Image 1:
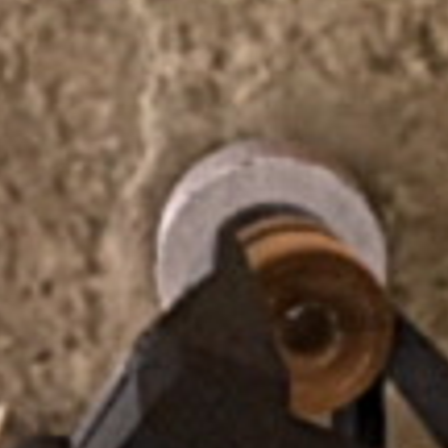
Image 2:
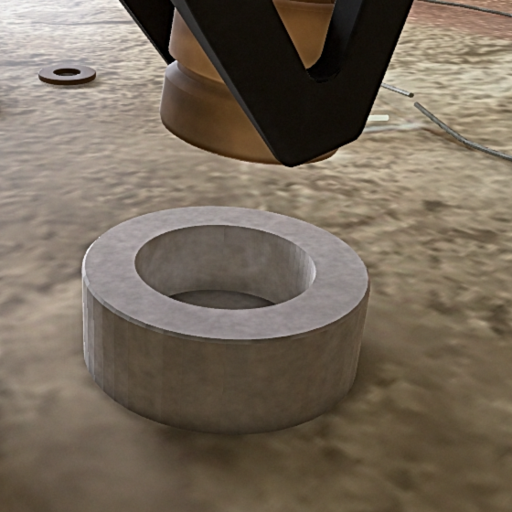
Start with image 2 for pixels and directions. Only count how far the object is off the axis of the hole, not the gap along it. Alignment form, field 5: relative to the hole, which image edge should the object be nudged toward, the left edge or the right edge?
Left edge

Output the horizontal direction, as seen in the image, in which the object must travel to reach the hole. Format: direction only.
left

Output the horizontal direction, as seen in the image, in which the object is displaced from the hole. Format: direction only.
right

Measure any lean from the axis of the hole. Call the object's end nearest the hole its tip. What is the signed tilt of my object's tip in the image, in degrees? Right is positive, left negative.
-7°

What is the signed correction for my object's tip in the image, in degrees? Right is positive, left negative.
7°

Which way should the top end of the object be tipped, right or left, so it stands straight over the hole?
It should be tipped left.

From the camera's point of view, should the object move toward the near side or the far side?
Toward the near side.

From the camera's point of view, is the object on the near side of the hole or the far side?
The far side.

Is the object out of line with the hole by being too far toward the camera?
No
